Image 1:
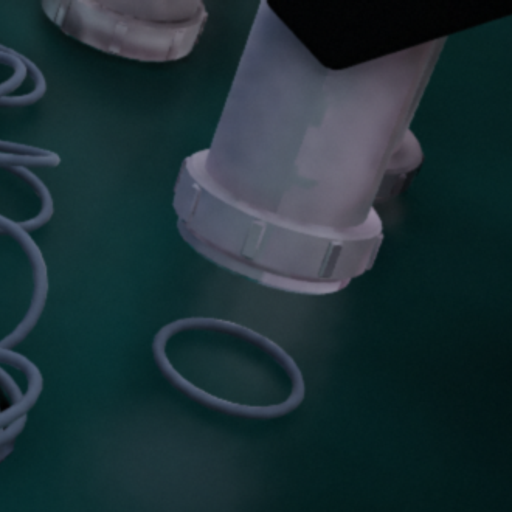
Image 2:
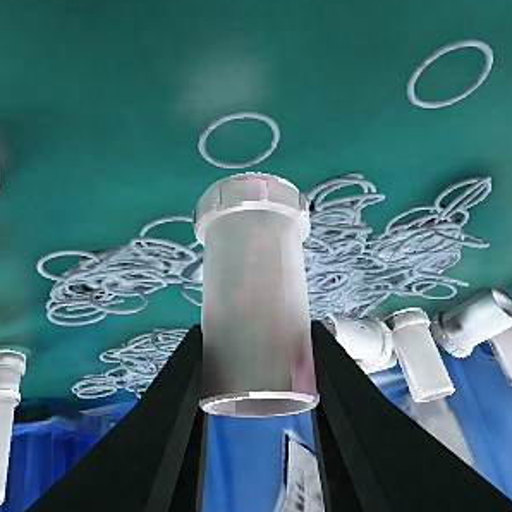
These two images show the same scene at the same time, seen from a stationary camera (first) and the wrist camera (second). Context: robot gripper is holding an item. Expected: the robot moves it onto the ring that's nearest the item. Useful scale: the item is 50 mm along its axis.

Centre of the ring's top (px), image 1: (230, 362)
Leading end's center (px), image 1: (261, 254)
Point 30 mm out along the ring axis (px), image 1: (298, 196)
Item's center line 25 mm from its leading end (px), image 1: (319, 97)
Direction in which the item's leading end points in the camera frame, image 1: [-0.28, 0.87, 0.41]
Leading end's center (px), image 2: (251, 200)
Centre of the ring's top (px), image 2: (239, 143)
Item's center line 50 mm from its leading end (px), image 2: (258, 405)
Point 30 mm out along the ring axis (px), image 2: (260, 231)
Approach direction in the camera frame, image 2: [-0.18, -0.78, 0.60]
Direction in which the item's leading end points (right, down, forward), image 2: [-0.02, -0.80, 0.60]
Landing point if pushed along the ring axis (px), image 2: (239, 147)
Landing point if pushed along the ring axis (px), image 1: (220, 358)
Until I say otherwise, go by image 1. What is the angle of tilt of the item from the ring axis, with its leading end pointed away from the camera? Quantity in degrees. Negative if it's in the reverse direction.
-9
